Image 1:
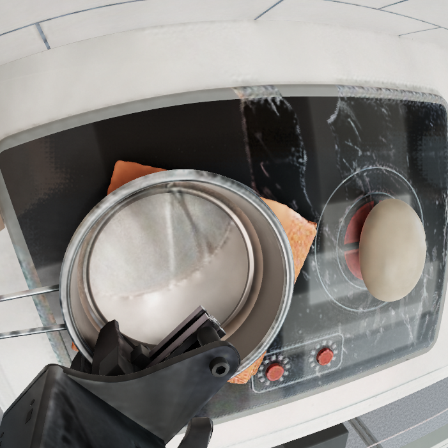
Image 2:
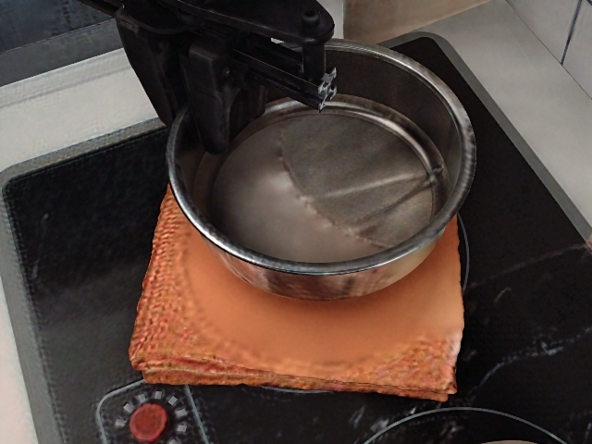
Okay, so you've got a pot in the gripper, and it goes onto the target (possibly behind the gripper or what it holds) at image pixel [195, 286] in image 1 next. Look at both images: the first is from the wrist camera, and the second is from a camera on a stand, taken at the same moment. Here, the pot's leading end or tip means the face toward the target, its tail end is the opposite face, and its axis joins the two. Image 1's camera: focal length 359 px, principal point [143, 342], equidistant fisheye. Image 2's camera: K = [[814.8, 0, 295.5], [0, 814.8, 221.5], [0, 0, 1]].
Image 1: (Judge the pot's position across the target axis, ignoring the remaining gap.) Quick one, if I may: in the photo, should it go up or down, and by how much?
Down, 8 mm
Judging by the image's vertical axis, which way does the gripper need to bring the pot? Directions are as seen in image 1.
Down
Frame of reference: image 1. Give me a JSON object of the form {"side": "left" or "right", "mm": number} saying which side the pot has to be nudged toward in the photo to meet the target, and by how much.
{"side": "right", "mm": 13}
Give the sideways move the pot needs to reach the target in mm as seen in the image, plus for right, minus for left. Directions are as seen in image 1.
+13 mm
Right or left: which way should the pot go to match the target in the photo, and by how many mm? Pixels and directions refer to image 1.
Right, 13 mm
